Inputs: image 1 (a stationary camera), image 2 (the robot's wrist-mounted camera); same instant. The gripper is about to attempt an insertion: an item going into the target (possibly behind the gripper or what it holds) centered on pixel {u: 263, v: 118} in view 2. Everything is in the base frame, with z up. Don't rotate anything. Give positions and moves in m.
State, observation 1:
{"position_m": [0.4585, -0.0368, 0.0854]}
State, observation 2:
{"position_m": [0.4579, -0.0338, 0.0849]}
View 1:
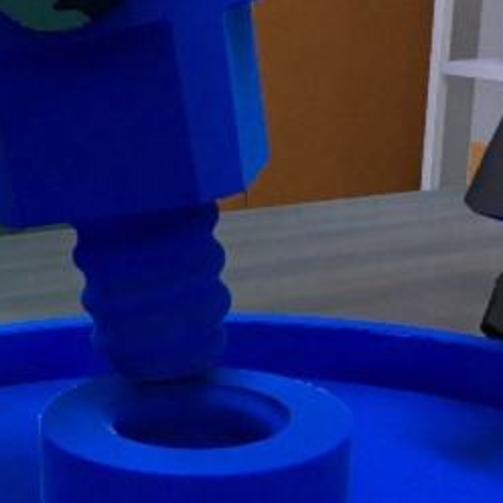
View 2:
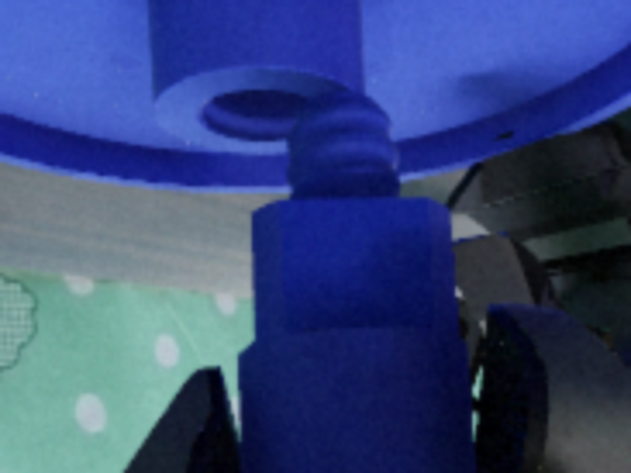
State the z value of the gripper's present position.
0.0849
